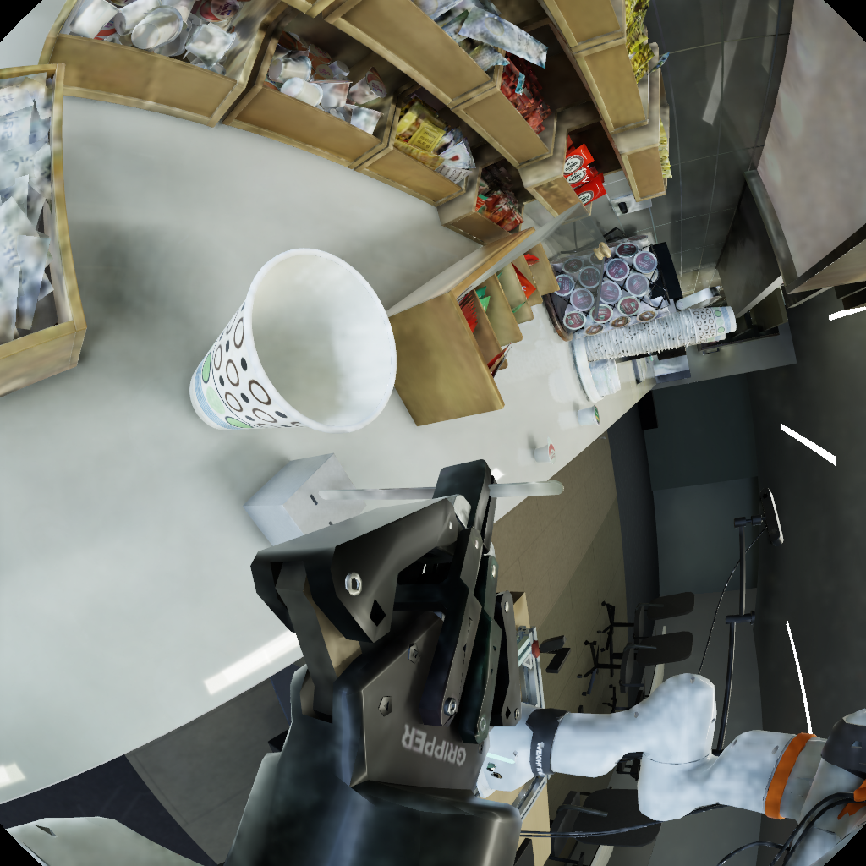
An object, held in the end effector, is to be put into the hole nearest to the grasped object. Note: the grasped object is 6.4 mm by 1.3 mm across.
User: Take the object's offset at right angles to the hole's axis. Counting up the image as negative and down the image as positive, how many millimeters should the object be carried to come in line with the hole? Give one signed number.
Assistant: +2.7 mm
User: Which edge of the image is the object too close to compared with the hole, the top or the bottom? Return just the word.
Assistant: top
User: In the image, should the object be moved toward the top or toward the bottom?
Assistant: Bottom
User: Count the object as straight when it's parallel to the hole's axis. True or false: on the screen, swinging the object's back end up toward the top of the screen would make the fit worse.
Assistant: False
